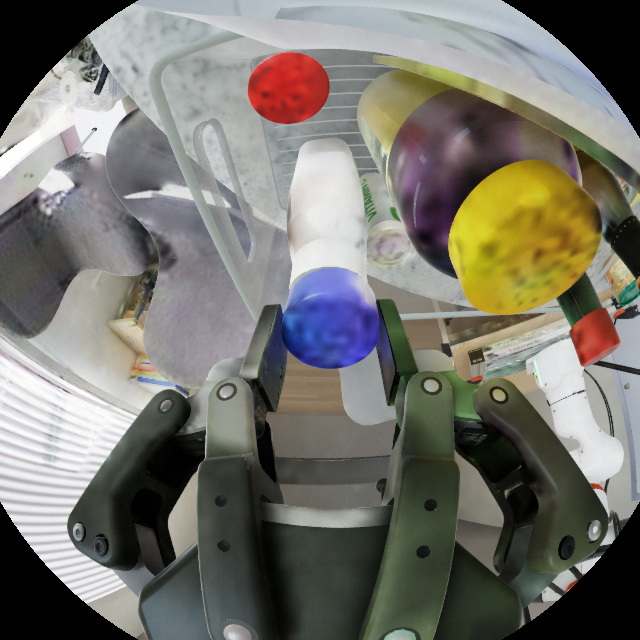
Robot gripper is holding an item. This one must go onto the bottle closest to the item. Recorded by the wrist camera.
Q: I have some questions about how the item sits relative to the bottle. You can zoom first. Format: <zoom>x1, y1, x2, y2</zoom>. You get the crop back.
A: <zoom>260, 230, 410, 380</zoom>
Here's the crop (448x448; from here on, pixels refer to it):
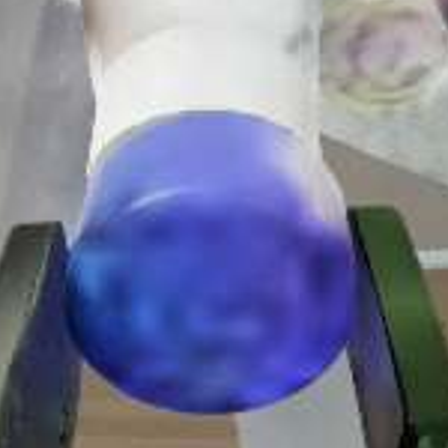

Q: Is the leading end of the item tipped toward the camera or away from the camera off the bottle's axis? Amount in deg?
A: away, 18 degrees

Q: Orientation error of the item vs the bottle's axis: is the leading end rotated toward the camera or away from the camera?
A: away

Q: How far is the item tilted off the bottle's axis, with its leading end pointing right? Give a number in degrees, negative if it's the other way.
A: 2

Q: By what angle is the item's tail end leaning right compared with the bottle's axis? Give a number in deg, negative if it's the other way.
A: -2

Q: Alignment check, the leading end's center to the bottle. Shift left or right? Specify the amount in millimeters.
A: left, 0.8 mm
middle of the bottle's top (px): (206, 196)
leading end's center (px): (213, 237)
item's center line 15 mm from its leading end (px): (211, 308)
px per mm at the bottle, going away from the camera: 4.2
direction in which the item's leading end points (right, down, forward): [0.05, -0.64, 0.77]
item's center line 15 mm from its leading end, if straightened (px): (215, 330)
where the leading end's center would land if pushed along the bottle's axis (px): (211, 197)
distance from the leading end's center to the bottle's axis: 0.9 mm
